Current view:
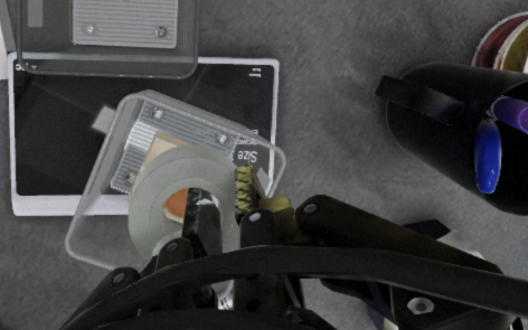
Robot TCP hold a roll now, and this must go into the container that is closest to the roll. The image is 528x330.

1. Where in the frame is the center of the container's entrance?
(177, 202)

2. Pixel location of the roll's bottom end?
(190, 199)

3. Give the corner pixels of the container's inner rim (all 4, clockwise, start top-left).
(127, 93), (287, 154), (222, 302), (63, 251)

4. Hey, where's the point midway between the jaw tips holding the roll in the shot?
(228, 194)

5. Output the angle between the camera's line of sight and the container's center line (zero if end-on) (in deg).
25°

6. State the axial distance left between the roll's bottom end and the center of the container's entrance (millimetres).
32.7 mm

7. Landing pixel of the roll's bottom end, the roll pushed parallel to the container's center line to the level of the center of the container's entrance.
(188, 173)

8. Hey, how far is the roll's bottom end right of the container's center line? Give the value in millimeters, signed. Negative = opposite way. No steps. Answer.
6.9

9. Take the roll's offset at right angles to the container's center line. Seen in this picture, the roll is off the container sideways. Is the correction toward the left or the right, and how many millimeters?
Toward the left, 6.9 mm

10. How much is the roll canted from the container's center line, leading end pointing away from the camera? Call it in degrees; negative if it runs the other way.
2

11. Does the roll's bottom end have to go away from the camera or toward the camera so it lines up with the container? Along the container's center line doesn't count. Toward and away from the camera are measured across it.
away

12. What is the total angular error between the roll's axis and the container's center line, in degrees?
2°
